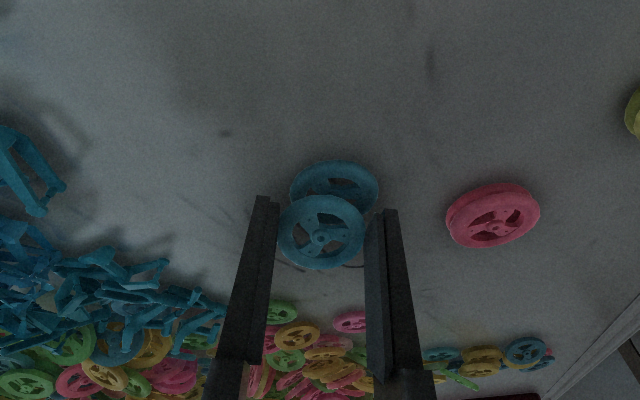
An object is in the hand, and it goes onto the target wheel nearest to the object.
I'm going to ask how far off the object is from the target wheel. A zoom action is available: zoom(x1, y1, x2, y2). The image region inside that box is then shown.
zoom(200, 80, 420, 300)
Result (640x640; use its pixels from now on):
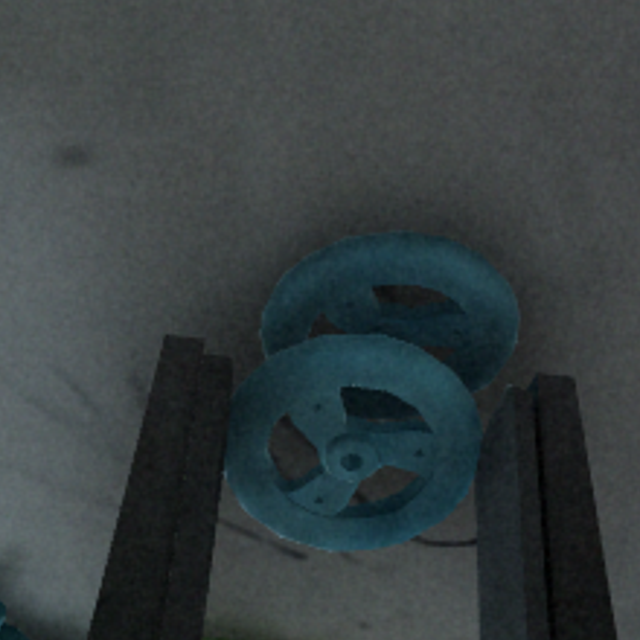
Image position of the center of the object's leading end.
(350, 435)
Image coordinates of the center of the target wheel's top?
(391, 350)
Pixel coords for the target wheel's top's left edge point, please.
(264, 358)
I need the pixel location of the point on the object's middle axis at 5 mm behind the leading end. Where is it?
(351, 462)
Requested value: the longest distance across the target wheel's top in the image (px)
253 px
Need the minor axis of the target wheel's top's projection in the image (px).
168 px
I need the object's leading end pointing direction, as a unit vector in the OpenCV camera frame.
[-0.03, -0.53, 0.85]
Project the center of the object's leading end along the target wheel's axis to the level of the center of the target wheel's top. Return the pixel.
(348, 392)
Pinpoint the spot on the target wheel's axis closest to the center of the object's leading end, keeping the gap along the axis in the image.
(395, 394)
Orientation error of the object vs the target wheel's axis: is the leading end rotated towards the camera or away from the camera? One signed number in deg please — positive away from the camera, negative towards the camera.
16
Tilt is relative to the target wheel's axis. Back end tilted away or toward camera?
toward
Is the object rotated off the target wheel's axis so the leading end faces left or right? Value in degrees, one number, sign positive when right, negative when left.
-1
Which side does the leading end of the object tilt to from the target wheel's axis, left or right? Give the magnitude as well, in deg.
Left, 1°
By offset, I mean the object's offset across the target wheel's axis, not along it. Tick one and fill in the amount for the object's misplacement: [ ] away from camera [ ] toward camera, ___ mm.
Away from camera, 7.4 mm
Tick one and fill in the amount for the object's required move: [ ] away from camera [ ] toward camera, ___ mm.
Toward camera, 7.4 mm
